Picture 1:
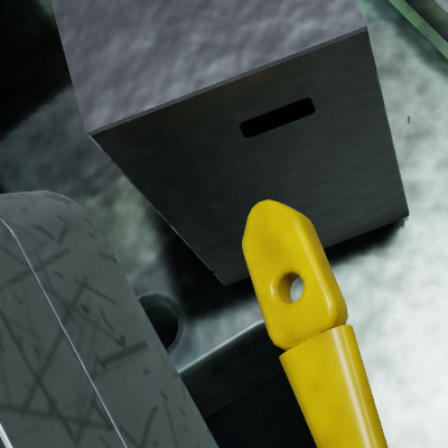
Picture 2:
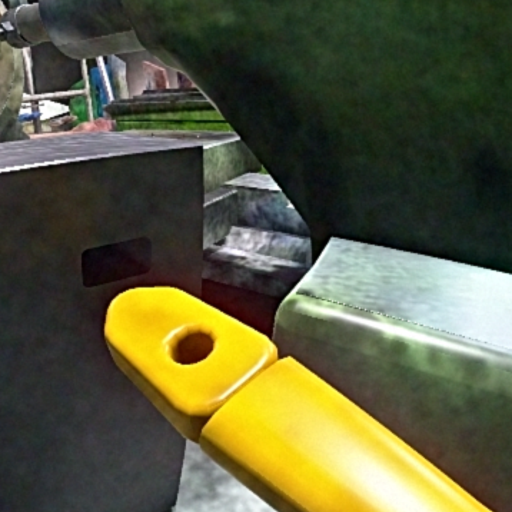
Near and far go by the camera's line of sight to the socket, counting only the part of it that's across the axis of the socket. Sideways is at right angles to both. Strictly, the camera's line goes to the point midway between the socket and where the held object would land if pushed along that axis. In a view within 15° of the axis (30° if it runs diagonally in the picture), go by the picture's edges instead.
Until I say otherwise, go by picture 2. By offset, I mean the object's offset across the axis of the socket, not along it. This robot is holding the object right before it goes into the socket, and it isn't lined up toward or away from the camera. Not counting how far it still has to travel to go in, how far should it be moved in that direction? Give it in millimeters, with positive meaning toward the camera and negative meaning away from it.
-4.8 mm

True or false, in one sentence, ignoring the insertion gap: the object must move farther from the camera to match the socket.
True, it must move farther from the camera.

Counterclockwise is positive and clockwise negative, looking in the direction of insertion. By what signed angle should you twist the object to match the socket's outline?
-19°

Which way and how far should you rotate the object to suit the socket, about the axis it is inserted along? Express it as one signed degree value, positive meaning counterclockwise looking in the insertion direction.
-19°

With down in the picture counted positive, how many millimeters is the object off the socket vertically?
5.7 mm

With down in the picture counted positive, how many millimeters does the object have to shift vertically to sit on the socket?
-5.7 mm
